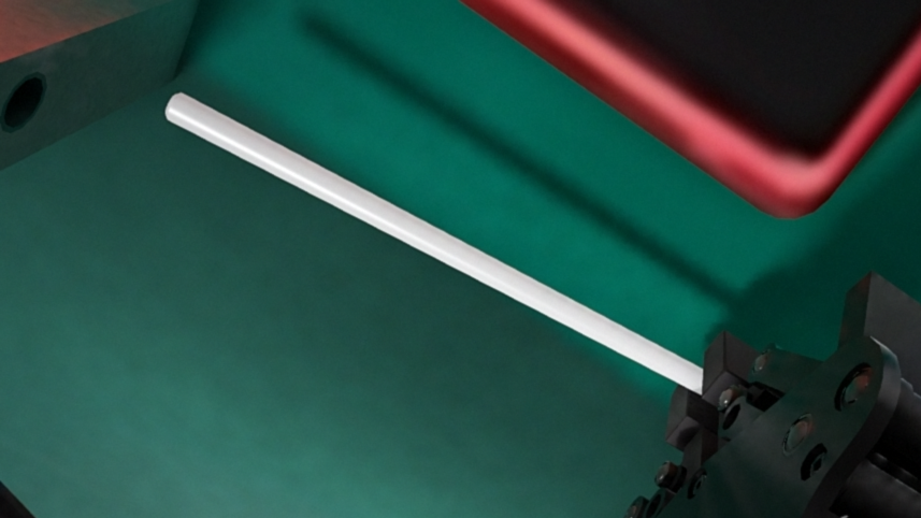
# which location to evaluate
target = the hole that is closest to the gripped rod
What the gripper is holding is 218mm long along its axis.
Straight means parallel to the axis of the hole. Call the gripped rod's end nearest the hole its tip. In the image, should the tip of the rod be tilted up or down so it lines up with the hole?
up
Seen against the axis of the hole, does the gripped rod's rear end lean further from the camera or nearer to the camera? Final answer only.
Further
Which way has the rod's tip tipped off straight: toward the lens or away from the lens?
Toward the lens, by 3°.
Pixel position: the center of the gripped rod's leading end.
(170, 104)
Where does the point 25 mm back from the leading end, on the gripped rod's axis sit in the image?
(333, 189)
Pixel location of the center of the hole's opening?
(24, 102)
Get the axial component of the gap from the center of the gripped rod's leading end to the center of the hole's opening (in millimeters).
10.3
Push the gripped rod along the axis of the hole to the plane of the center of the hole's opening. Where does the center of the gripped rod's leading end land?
(99, 63)
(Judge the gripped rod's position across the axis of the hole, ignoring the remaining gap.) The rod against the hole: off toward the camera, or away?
away
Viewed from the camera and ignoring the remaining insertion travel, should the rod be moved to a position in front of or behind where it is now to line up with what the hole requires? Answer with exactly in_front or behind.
in_front
